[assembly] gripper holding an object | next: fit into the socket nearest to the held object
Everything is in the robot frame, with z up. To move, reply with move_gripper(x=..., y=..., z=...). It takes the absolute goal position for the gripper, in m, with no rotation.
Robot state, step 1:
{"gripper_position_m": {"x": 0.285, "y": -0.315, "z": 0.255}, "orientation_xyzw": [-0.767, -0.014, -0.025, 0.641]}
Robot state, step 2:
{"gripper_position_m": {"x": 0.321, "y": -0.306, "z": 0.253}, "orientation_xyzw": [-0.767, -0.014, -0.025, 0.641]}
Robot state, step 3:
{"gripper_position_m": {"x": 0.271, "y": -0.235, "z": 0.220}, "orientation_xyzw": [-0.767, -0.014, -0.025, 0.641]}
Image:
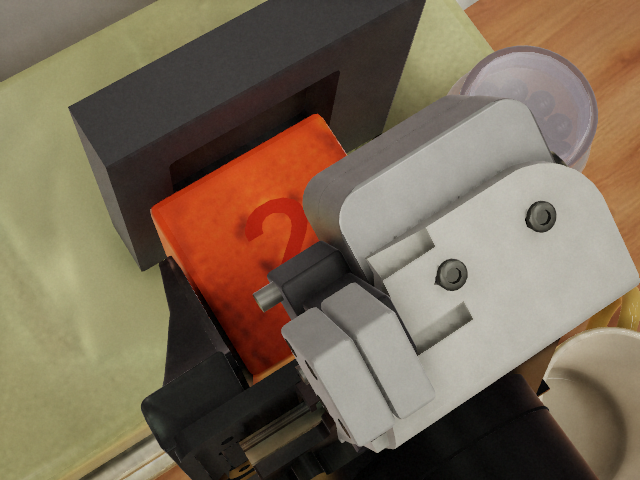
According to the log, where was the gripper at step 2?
{"x": 0.321, "y": -0.306, "z": 0.253}

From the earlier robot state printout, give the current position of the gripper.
{"x": 0.271, "y": -0.235, "z": 0.220}
